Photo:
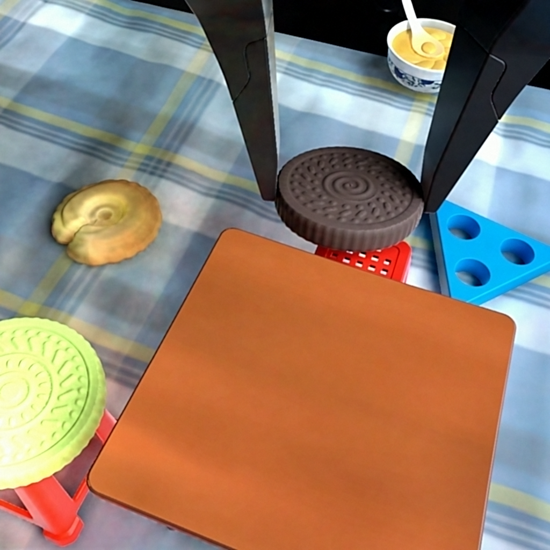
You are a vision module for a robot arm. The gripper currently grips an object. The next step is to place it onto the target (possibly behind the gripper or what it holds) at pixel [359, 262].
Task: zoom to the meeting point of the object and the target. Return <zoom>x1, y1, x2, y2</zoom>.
<zoom>210, 80, 470, 340</zoom>
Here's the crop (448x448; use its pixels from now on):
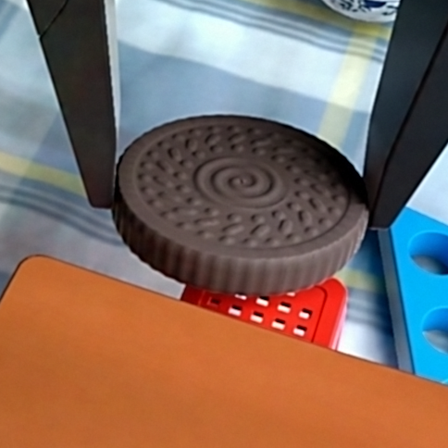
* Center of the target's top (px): (257, 314)
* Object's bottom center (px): (235, 218)
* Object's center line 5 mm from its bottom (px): (239, 195)
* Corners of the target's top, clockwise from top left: (204, 235), (353, 280), (317, 403), (155, 351)
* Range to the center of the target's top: 19.2 cm
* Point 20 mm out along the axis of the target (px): (276, 241)
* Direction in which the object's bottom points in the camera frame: [-0.06, 0.72, 0.69]
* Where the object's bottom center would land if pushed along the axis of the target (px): (230, 241)
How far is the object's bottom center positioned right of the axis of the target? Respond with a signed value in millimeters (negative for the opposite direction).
-7.8
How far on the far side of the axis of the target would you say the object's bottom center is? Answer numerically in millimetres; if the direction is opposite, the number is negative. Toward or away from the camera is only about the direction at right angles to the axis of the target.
15.6
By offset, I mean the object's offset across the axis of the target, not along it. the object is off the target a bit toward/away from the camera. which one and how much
away, 15.6 mm
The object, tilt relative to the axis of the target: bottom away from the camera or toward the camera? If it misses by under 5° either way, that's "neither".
Toward
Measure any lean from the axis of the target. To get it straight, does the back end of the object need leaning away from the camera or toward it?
Toward the camera
